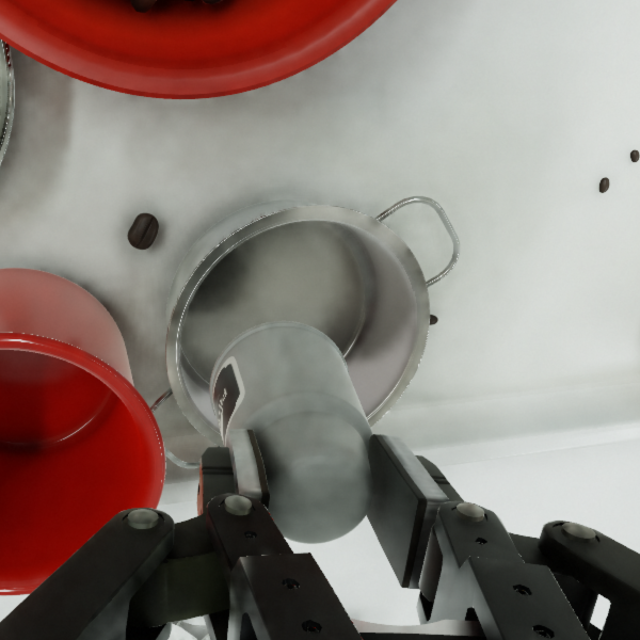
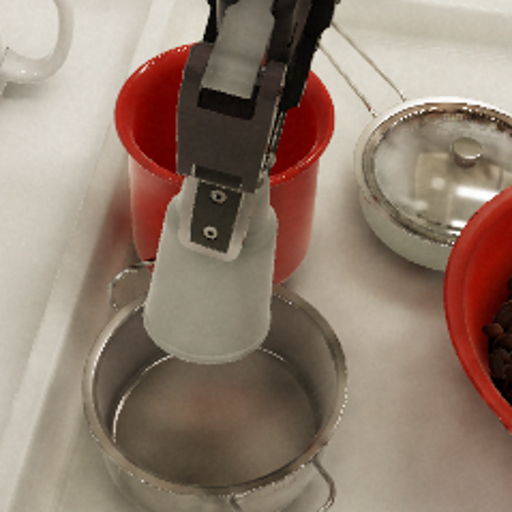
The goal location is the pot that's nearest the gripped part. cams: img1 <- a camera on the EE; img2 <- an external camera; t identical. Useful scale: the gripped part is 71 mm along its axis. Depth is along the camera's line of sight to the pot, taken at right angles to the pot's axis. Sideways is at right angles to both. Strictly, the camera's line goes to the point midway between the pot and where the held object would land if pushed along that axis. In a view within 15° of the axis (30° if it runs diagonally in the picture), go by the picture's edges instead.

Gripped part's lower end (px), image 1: [278, 386]
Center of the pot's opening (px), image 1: [301, 346]
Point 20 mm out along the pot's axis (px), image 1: [320, 369]
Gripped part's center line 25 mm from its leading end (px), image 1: [289, 419]
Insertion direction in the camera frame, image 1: [-0.19, -0.48, 0.86]
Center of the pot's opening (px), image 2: [217, 375]
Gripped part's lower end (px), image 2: [207, 318]
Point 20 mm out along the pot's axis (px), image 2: [218, 344]
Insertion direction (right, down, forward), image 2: [-0.13, 0.72, 0.68]
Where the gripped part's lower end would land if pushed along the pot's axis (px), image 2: [206, 344]
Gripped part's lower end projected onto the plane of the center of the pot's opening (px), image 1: [265, 365]
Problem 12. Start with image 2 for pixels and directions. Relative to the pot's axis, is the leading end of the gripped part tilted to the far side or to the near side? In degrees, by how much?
9° to the near side
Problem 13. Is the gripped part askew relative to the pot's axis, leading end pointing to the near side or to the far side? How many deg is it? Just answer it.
9° to the near side
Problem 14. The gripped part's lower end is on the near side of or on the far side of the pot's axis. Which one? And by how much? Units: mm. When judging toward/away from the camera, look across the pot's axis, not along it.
14.1 mm to the far side
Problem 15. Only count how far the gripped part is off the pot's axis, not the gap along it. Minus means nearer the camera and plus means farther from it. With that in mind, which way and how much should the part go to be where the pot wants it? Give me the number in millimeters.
-14.1 mm
